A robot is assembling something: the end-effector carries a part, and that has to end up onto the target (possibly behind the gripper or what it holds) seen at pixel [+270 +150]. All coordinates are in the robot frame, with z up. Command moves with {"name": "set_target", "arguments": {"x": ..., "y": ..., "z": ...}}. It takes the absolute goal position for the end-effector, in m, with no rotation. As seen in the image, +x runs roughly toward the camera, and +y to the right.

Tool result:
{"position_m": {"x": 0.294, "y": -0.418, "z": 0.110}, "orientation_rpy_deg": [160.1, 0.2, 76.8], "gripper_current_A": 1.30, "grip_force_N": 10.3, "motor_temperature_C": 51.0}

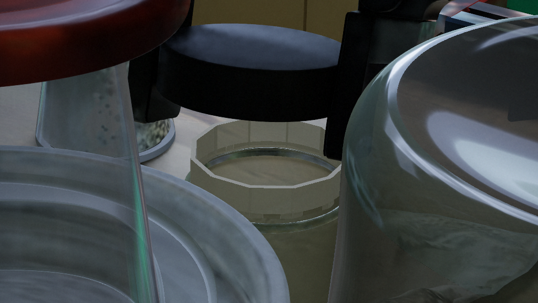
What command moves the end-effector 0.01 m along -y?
{"name": "set_target", "arguments": {"x": 0.294, "y": -0.428, "z": 0.110}}
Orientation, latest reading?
[160.1, 0.2, 76.8]
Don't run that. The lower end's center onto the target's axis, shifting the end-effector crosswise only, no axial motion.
{"name": "set_target", "arguments": {"x": 0.283, "y": -0.415, "z": 0.110}}
